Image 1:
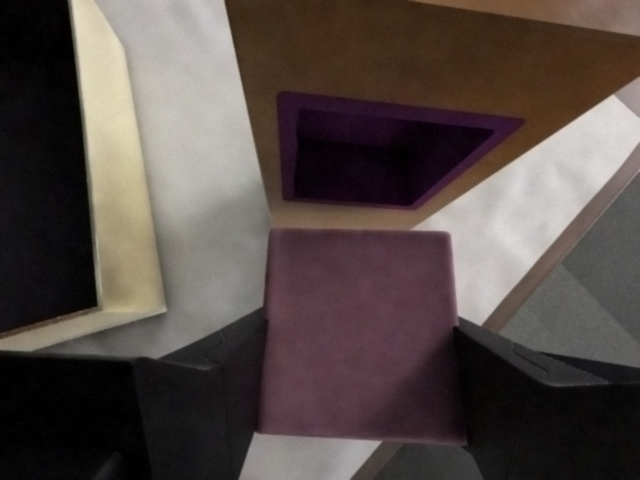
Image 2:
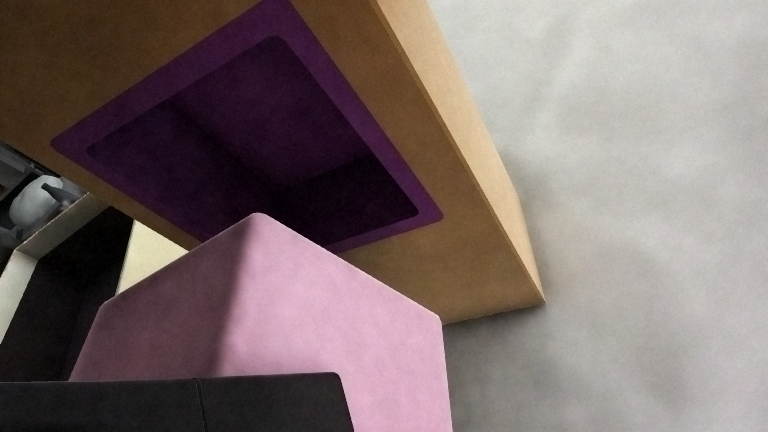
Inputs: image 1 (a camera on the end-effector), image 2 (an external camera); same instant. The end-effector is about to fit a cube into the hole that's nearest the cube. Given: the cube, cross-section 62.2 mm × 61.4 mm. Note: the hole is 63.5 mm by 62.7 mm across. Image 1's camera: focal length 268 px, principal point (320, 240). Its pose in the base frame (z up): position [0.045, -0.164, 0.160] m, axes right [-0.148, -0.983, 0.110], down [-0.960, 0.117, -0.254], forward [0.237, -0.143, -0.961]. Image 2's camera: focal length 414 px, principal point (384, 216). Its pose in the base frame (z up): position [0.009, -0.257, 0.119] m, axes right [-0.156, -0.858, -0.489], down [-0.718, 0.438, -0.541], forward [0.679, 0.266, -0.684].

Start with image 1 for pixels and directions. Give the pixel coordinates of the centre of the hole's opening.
(370, 171)
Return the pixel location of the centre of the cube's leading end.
(352, 246)
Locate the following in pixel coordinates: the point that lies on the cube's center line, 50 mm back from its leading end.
(351, 368)
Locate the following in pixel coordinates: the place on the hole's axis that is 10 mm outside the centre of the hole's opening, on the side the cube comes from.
(370, 194)
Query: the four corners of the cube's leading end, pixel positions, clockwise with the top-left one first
(268, 225), (452, 229), (403, 259), (293, 256)
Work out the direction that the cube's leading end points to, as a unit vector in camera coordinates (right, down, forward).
[0.03, -0.97, 0.23]
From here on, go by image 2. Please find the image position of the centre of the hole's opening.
(266, 185)
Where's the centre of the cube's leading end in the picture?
(279, 308)
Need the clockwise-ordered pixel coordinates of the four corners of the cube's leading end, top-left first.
(100, 301), (258, 205), (442, 315), (290, 361)
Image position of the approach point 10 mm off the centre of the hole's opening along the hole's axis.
(259, 214)
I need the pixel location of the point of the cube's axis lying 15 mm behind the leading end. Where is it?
(270, 367)
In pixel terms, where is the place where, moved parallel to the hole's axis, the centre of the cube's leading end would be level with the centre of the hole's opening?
(294, 222)
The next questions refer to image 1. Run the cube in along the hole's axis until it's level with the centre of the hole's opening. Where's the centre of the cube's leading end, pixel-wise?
(352, 188)
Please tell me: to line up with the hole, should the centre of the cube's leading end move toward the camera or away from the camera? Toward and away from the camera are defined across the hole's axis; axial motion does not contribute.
toward
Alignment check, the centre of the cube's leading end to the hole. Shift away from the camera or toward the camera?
toward
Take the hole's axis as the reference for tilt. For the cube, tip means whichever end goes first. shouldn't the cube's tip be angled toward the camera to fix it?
no
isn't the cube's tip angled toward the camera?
yes
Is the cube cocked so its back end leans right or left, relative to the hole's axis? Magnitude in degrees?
0 deg
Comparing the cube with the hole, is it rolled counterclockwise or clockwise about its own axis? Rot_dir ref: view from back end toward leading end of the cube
counterclockwise
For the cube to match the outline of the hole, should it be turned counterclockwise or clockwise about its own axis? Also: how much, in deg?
clockwise, 9 deg
